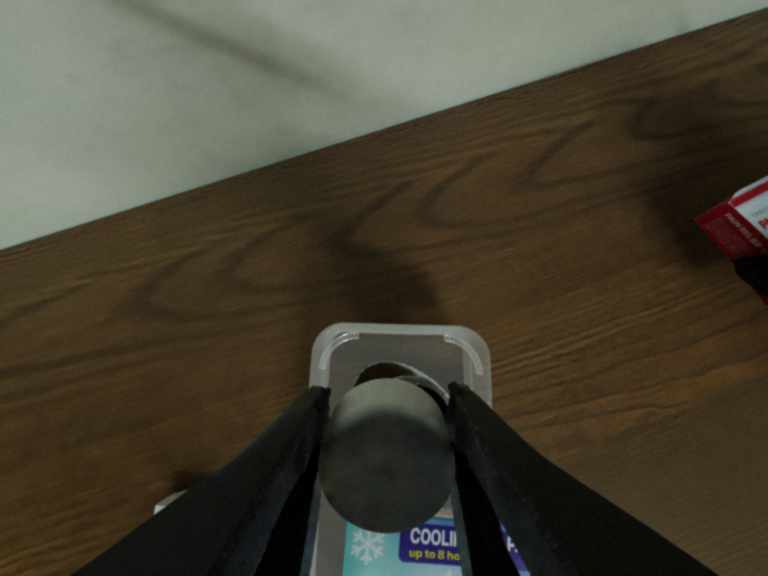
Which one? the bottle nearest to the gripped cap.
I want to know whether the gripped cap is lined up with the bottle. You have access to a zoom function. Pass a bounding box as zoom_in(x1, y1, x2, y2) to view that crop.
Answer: zoom_in(240, 316, 500, 576)
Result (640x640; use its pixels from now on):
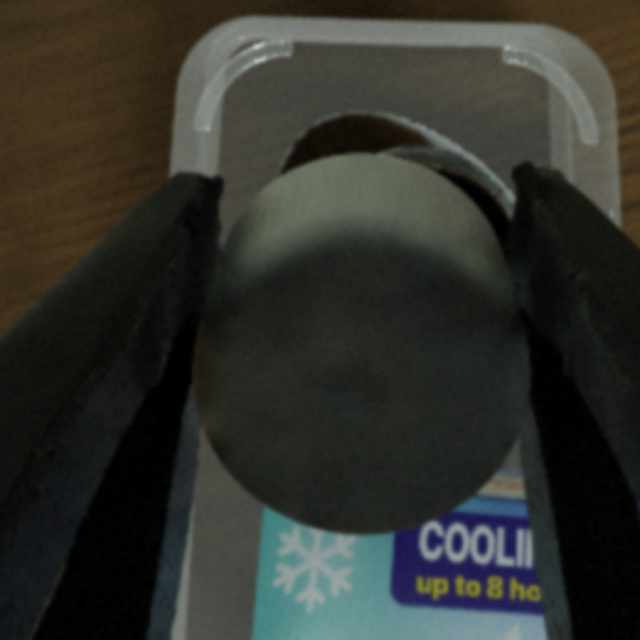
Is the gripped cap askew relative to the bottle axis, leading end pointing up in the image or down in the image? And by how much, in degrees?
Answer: 20° up
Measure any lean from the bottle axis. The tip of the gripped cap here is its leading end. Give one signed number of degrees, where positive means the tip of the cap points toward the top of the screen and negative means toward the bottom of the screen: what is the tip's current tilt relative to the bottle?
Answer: 20
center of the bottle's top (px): (425, 268)
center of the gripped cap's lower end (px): (362, 293)
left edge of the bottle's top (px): (326, 268)
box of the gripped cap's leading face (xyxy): [216, 152, 508, 428]
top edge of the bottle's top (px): (423, 165)
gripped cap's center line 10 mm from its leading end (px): (361, 350)
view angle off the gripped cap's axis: 29°
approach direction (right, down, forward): [0.01, 0.23, 0.97]
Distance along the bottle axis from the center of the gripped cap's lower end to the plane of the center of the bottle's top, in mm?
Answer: Unclear when looking along the axis: about 13 to 26 mm. A side view would help.
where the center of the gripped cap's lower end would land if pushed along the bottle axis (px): (362, 265)
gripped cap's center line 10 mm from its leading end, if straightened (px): (361, 311)
